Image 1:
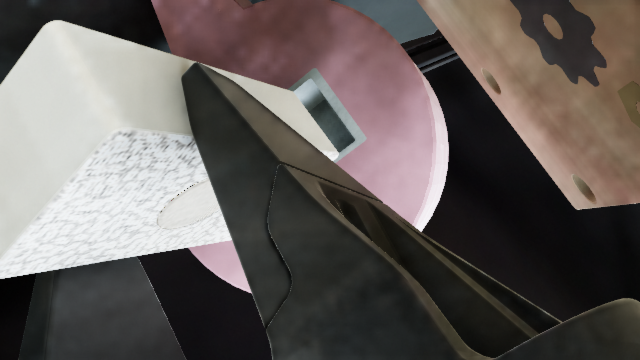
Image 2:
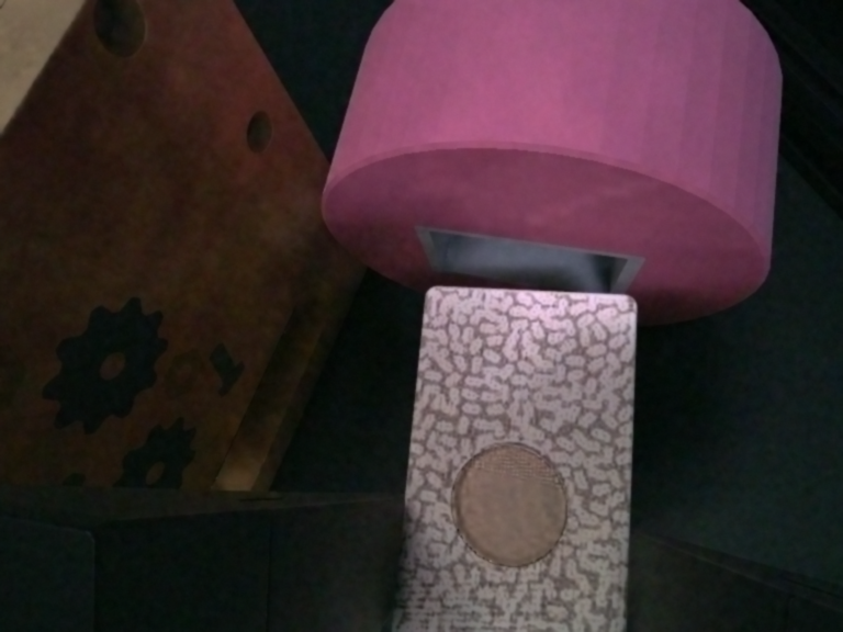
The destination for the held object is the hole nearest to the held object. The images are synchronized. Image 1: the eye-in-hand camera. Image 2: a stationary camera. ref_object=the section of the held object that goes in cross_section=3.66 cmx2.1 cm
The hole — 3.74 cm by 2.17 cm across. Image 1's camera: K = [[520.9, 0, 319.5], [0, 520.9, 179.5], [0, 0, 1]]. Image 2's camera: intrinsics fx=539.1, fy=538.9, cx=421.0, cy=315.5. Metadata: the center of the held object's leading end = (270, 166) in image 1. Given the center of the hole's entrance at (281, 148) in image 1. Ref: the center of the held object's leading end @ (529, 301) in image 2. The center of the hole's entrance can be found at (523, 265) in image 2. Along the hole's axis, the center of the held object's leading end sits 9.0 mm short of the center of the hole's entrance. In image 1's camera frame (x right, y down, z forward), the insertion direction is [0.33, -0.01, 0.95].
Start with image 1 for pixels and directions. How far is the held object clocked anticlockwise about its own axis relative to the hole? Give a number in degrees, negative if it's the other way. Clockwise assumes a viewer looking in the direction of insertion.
+3
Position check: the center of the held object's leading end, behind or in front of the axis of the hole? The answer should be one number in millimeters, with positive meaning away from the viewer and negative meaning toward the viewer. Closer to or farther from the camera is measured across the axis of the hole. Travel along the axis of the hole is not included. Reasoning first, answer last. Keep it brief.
Image 1: leading end at (270, 166), hole at (281, 148)
Image 2: leading end at (529, 301), hole at (523, 265)
Let g be the gap along the axis, d the offset away from image 1's camera, and s the offset downward in image 1
s ≈ 5.1 mm
In image 1 it looks 2.4 mm out along the axis: 0.4 g + 0.92 d - 0.04 s = 2.4
In image 2 it looks 6.7 mm out along the axis: 0.93 g + 0.22 d - 0.28 s = 6.7
Solving: g = 9.0 mm, d = -1.1 mm
Answer: -1.1
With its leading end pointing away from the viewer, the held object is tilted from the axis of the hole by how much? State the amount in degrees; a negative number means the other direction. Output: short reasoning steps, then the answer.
If it were straight, the held object would be seen about 24° from end-on
It's seen about 32° from end-on
Its back end leans 32 - 24 = 8° away from the viewer, so its leading end points toward the viewer
Answer: -8
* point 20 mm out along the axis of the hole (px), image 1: (249, 145)
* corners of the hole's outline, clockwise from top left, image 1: (214, 156), (311, 76), (355, 140), (252, 217)
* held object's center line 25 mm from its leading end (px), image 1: (210, 164)
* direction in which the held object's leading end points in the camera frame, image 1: [0.45, 0.00, 0.90]
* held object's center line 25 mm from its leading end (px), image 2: (520, 433)
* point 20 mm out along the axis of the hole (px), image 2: (506, 359)
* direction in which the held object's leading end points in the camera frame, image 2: [0.11, -0.98, 0.18]
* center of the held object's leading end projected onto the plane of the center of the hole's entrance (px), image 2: (537, 258)
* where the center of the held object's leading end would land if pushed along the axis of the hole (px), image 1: (283, 167)
